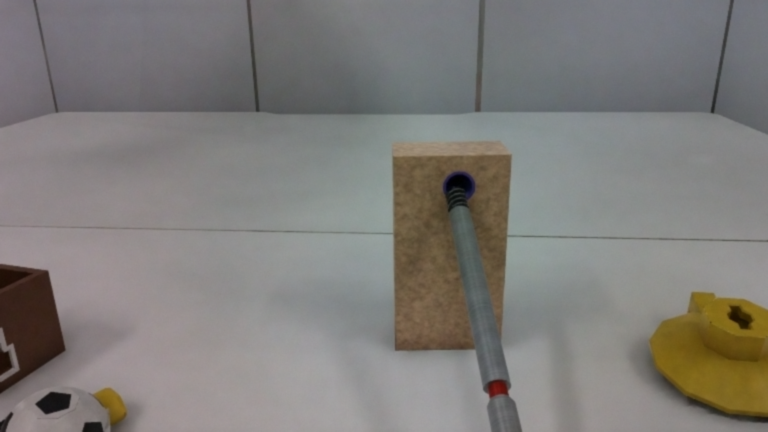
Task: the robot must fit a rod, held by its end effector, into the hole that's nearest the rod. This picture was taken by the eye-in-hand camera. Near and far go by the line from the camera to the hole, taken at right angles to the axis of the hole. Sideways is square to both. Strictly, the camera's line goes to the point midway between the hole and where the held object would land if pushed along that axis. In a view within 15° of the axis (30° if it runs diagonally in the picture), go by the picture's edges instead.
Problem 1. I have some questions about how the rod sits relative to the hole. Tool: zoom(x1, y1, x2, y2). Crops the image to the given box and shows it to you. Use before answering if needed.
zoom(420, 160, 520, 260)
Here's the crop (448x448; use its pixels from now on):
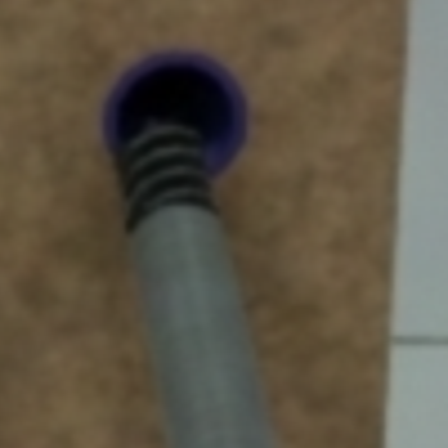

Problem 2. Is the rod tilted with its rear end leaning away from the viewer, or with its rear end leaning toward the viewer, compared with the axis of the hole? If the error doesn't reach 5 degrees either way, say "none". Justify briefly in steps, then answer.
If it were straight, the rod would be seen about 18° from end-on
It's seen about 40° from end-on
Its rear end leans 40 - 18 = 22° away from the viewer, so its leading end points toward the viewer
=> Away
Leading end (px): (155, 140)
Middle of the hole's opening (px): (175, 121)
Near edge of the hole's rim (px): (153, 68)
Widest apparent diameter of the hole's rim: 120 px
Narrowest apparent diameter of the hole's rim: 112 px
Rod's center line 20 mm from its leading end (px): (181, 259)
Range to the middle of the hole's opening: 30.3 cm
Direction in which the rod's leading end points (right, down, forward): [-0.05, -0.66, 0.75]
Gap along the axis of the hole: 4.7 mm
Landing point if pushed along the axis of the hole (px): (151, 128)
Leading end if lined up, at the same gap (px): (180, 133)
